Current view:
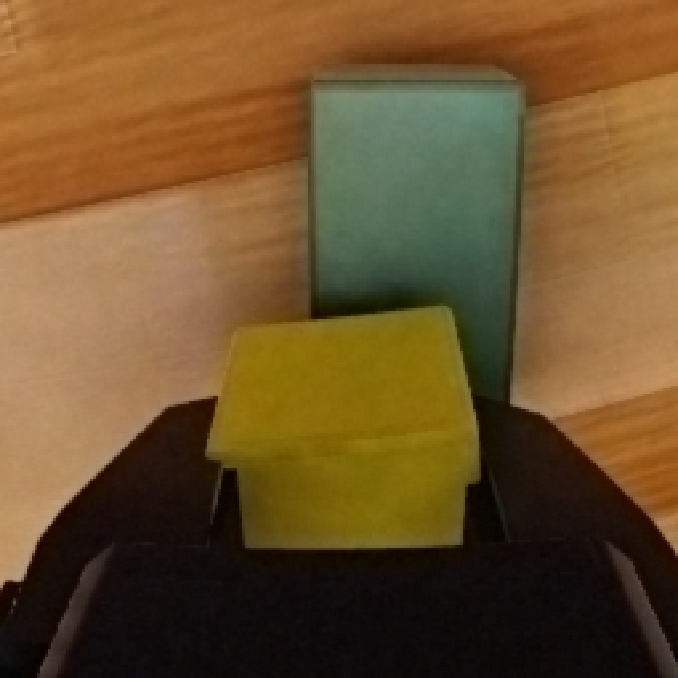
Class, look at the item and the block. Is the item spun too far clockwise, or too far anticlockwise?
anticlockwise

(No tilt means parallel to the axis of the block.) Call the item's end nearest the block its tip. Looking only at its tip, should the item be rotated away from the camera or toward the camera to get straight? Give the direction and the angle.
Away from the camera, 8°

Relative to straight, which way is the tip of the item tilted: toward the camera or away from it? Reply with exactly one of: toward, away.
toward

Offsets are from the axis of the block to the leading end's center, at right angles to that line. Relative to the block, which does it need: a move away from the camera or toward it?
toward

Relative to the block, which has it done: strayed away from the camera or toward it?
away

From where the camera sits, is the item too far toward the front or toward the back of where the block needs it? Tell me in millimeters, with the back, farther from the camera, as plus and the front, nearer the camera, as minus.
+14 mm

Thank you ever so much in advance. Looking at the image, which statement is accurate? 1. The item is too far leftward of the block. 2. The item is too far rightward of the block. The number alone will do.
1

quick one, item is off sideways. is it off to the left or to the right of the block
to the left
